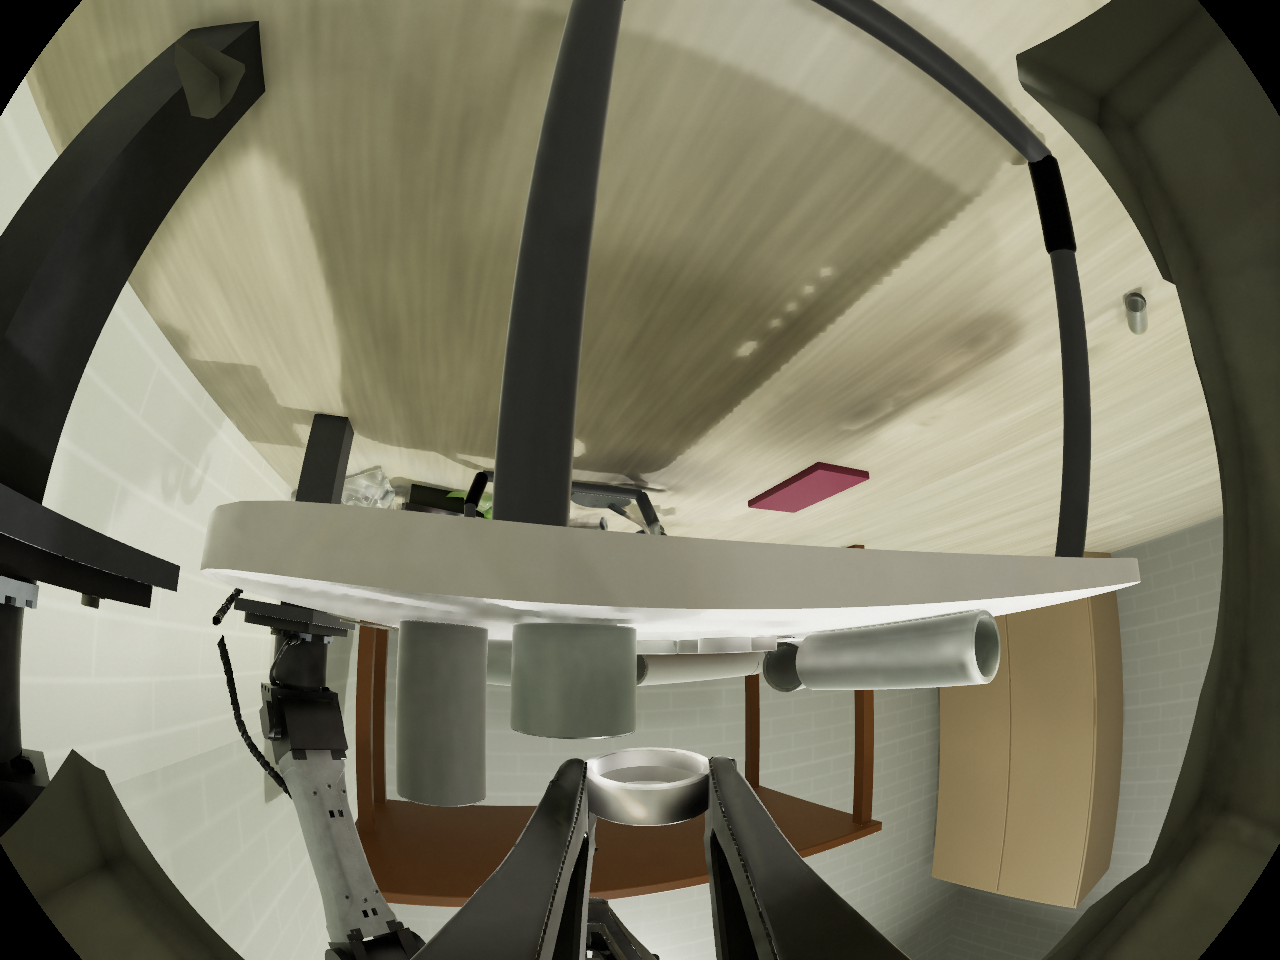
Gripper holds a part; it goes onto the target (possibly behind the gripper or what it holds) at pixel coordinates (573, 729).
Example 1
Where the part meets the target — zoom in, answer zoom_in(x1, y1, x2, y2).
zoom_in(500, 510, 940, 950)
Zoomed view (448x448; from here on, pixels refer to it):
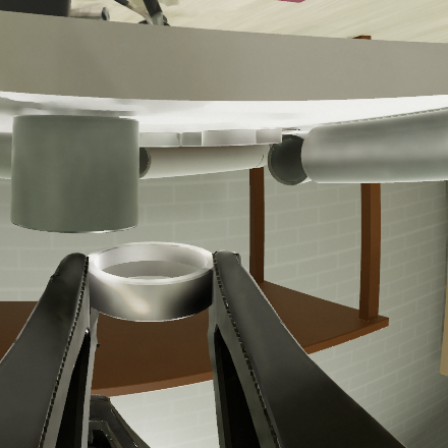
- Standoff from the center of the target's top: 0.0068 m
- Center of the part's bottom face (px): [150, 259]
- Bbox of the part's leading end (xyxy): [83, 241, 217, 283]
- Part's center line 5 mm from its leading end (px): [150, 282]
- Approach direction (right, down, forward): [0.00, -0.94, 0.34]
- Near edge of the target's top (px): [69, 233]
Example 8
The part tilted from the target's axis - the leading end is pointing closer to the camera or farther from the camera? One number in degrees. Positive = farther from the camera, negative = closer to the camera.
-6
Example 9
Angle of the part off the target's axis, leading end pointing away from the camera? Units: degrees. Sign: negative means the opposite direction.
-6
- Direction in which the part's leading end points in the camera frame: [-0.01, -0.97, 0.23]
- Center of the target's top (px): [74, 223]
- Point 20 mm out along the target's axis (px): [74, 313]
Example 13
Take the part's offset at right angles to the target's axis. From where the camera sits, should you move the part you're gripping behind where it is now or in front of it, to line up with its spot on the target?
Behind
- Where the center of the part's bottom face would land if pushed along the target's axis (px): [150, 227]
